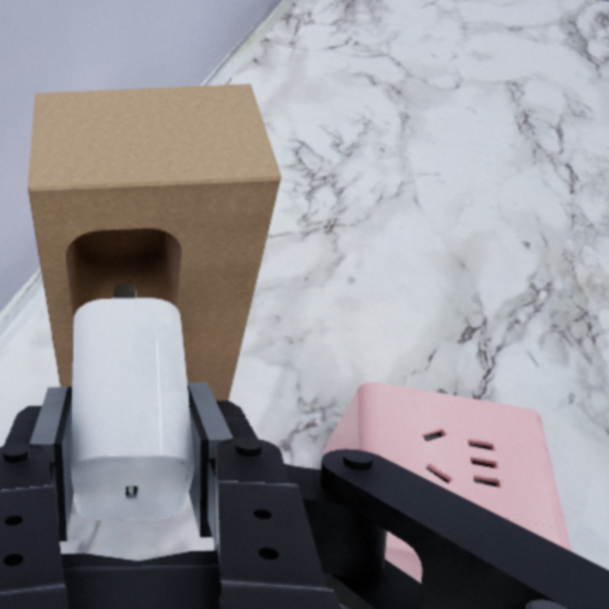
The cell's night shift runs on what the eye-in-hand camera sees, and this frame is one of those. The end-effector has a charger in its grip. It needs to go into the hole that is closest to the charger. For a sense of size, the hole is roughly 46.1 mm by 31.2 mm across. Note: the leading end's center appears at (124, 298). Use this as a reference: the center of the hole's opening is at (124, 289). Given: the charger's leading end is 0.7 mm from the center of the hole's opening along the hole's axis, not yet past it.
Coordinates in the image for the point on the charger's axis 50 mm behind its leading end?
(130, 461)
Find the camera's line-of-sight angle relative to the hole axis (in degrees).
48°
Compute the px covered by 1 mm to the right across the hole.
3.5
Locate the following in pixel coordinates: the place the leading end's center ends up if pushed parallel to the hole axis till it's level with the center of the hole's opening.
(124, 296)
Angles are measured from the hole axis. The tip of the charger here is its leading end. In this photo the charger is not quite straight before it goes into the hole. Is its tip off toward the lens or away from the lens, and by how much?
Toward the lens, 3°
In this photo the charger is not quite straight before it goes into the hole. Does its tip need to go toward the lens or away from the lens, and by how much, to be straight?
Away from the lens, 3°
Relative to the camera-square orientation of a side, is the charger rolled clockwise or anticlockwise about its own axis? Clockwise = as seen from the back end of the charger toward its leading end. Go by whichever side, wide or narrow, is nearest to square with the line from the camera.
Clockwise
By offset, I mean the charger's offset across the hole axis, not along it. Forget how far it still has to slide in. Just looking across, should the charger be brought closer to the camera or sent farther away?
closer
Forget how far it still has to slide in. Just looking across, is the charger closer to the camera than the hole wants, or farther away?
farther away
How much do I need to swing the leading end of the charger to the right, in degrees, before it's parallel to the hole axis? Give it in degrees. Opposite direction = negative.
-1
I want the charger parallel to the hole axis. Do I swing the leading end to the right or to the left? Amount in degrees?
Left, 1°
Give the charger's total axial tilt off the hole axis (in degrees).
4°
